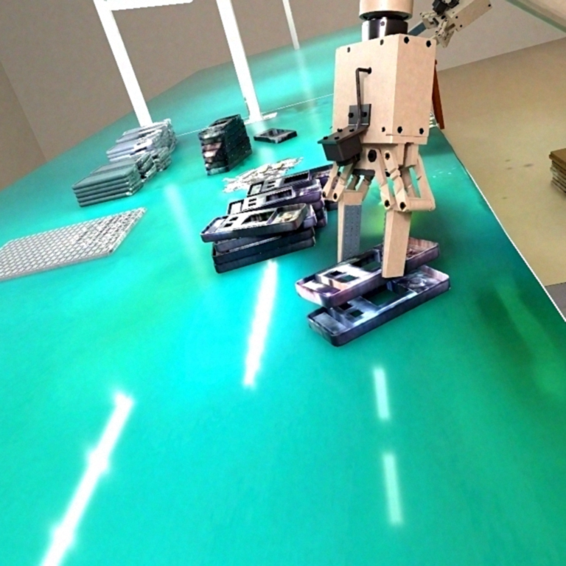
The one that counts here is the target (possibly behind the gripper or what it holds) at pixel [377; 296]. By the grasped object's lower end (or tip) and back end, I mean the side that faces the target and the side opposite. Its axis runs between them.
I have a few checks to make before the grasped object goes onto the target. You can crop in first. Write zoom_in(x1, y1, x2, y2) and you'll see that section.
zoom_in(250, 160, 550, 460)
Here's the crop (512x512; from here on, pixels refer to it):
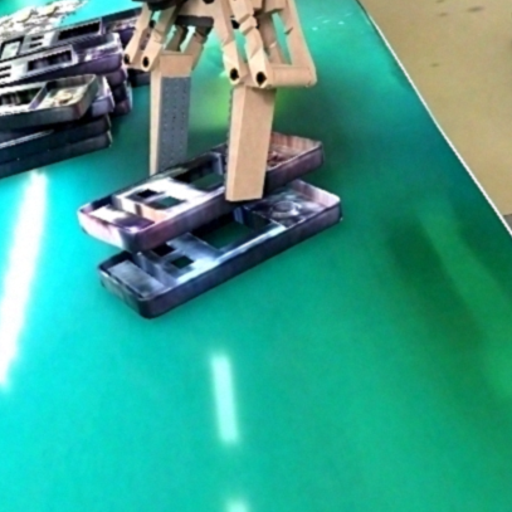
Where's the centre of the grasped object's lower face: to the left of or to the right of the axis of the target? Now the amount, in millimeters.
2 mm left
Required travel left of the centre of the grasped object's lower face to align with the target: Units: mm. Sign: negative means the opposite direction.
-2
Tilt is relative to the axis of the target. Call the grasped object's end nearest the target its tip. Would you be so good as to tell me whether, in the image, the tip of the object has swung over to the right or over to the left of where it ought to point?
It has swung 2° over to the left.
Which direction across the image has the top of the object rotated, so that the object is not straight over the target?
Right
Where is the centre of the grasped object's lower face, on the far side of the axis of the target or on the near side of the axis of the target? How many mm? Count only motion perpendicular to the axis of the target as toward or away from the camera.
1 mm to the near side
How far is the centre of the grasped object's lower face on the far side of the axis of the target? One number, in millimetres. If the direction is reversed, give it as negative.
-1
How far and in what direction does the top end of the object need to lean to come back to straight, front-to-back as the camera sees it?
4° toward the camera
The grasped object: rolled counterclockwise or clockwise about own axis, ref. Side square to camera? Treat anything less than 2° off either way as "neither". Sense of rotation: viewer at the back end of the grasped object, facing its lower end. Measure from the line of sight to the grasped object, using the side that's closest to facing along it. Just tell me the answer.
counterclockwise
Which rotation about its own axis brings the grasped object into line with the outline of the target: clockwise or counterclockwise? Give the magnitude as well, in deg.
7° clockwise
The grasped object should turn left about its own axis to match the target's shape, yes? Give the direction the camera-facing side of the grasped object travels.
yes
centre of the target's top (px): (217,232)
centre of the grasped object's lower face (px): (204,197)
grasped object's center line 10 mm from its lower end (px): (201,179)
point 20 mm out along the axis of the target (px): (210,200)
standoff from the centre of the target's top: 23 mm
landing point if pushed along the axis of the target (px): (213,234)
